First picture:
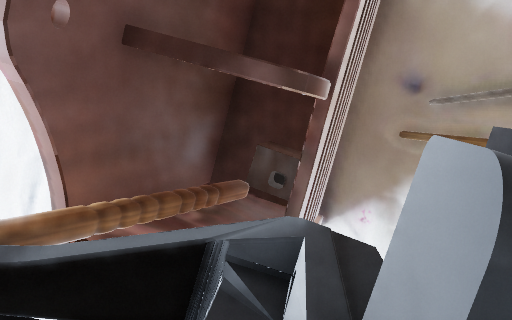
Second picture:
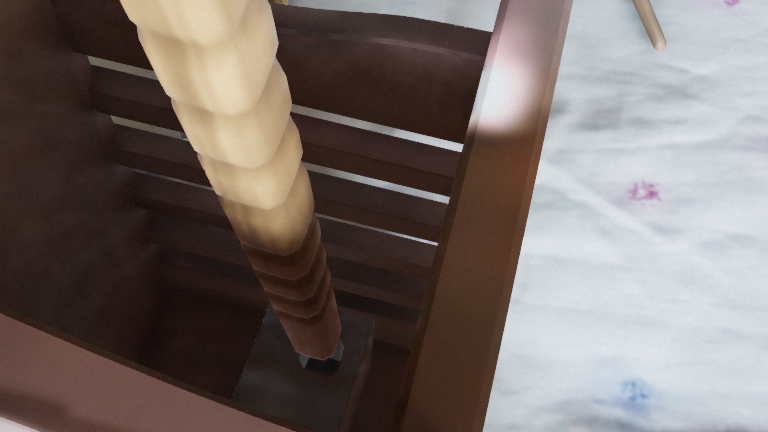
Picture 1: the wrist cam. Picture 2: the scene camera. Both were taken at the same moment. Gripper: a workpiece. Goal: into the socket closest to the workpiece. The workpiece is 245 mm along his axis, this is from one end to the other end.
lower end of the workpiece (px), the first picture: [241, 188]
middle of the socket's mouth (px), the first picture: [276, 179]
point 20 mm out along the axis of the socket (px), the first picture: [268, 185]
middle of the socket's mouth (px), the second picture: [321, 353]
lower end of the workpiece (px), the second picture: [316, 336]
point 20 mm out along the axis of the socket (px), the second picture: [320, 315]
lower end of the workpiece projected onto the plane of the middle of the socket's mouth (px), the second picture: [320, 397]
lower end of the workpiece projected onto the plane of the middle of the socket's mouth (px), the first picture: [259, 179]

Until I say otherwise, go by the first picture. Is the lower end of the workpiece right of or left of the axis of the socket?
left

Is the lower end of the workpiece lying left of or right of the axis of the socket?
left

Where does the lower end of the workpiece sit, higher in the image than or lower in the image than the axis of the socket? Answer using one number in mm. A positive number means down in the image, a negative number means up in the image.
-0.2

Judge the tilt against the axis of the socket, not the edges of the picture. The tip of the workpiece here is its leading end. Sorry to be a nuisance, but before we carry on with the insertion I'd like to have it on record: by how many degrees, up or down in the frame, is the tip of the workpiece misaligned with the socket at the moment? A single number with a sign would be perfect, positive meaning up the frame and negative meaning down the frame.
-3°

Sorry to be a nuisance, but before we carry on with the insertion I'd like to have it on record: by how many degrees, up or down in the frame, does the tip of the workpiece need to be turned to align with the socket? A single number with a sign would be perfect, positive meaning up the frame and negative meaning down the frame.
+3°
